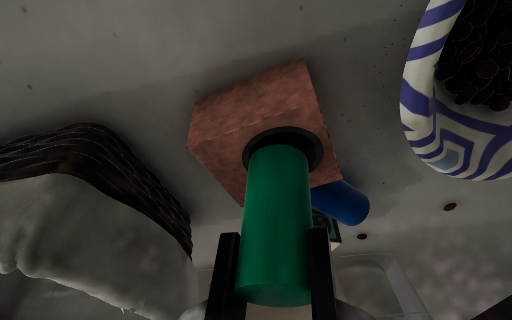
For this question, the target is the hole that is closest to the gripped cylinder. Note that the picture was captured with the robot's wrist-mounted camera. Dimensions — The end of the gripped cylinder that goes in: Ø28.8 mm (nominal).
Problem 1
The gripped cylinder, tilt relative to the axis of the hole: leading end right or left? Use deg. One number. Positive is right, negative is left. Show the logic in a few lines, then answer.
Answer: Leading end at (278, 164)
50 mm back along its center line: (275, 267)
If it were straight, that would be at (291, 266)
The difference has a component of 15.6 px left
At about 2.72 px/mm, that's 15.6 / 2.72 = 5.7 mm
Its tail end leans asin(5.7 / 50) = 7° that way, so its leading end points right
Final answer: 7
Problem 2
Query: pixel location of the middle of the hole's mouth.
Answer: (282, 157)
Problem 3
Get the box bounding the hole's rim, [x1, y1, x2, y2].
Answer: [248, 131, 317, 178]
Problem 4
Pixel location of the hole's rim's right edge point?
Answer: (317, 152)
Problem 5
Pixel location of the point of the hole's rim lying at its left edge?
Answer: (248, 162)
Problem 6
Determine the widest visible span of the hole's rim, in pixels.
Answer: 69
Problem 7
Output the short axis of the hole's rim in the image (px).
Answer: 46
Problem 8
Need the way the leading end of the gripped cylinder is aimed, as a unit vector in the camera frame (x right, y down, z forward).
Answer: [0.07, -0.75, 0.66]
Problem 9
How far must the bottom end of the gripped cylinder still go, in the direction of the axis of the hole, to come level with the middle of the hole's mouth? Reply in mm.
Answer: 4.3 mm
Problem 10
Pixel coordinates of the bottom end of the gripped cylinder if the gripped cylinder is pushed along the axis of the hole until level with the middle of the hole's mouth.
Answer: (277, 157)
